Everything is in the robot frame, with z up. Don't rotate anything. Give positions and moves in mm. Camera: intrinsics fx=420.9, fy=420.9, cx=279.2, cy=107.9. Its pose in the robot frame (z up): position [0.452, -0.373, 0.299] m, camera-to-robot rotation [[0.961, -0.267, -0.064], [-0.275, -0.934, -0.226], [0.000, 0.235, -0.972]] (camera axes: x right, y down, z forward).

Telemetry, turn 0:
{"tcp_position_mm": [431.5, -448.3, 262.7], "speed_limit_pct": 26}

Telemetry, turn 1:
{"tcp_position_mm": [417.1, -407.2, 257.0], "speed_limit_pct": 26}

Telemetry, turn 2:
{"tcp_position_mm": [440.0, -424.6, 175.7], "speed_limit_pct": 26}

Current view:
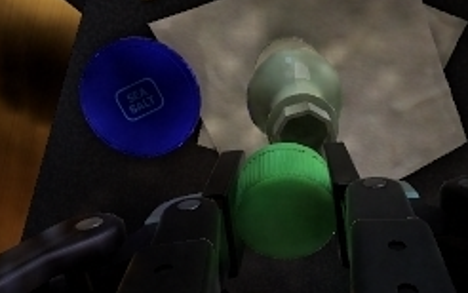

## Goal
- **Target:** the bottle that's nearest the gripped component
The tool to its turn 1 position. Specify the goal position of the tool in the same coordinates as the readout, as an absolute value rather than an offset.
[417.1, -407.2, 257.0]

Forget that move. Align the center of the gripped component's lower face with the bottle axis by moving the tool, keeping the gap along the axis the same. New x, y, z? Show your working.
Now at [440.0, -424.6, 175.7]
Move by [8.1, 3.0, 0.0]
x: 440.0 + 8.1 = 448.1
y: -424.6 + 3.0 = -421.6
z: 175.7 + 0.0 = 175.7
Answer: [448.1, -421.6, 175.7]

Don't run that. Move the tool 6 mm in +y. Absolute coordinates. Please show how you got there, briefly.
Now at [440.0, -424.6, 175.7]
Move by [0.0, 6.0, 0.0]
x: 440.0 + 0.0 = 440.0
y: -424.6 + 6.0 = -418.6
z: 175.7 + 0.0 = 175.7
Answer: [440.0, -418.6, 175.7]
